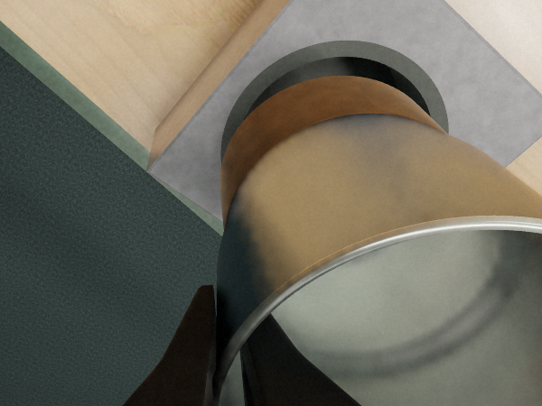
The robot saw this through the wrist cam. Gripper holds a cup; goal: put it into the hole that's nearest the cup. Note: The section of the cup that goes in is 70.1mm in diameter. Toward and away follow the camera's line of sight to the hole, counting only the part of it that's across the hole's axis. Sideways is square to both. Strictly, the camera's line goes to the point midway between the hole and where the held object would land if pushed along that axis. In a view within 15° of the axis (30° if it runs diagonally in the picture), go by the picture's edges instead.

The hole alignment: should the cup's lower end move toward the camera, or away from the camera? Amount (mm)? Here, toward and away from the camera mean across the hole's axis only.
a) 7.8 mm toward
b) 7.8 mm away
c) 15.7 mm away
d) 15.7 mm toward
b
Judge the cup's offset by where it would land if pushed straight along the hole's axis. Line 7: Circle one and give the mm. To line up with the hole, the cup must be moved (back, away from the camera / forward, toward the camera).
Back, away from the camera, 7.8 mm
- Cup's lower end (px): [328, 180]
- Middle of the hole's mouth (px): [333, 152]
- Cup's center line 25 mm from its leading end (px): [349, 224]
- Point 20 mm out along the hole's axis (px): [347, 178]
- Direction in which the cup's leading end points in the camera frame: [-0.01, -0.43, 0.90]
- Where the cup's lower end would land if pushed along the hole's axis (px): [311, 142]
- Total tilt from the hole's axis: 0 degrees
